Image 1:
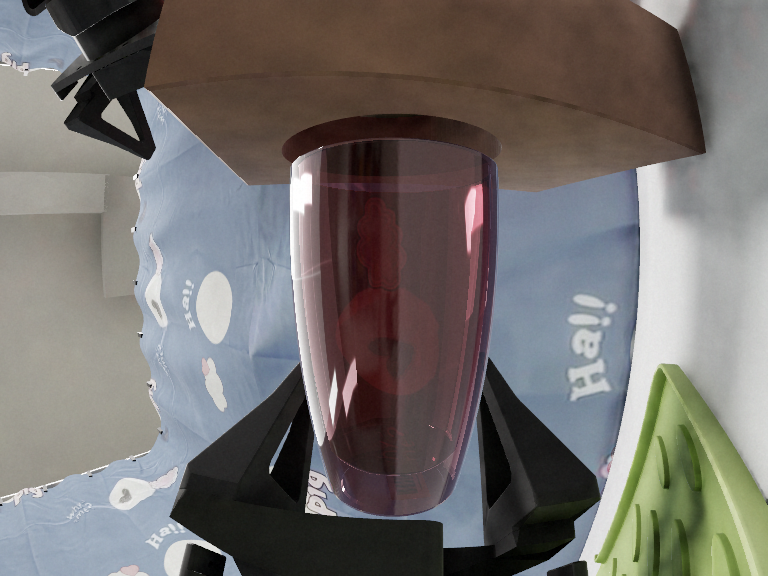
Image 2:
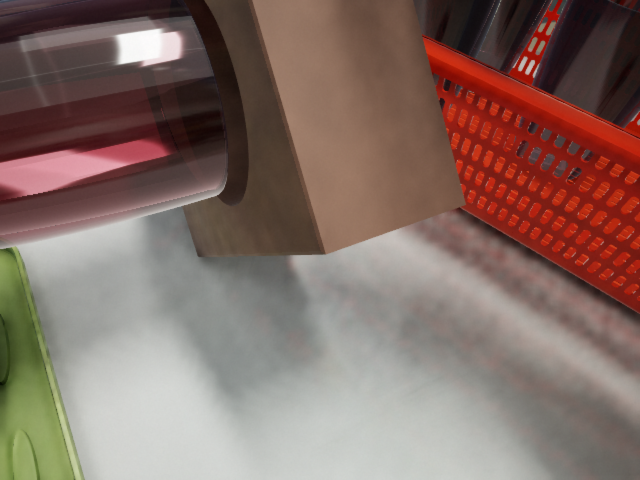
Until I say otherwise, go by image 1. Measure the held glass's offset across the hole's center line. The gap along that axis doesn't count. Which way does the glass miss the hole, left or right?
right
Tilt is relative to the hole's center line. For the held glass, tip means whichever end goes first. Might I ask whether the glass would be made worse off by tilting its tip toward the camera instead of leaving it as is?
No
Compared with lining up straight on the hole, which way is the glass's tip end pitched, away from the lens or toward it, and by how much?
Away from the lens, 2°
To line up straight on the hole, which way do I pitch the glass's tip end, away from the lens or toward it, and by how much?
Toward the lens, 2°
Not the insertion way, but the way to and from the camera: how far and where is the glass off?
4.7 mm too far from the camera
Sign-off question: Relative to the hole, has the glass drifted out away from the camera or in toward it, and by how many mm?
Out away from the camera, 4.7 mm
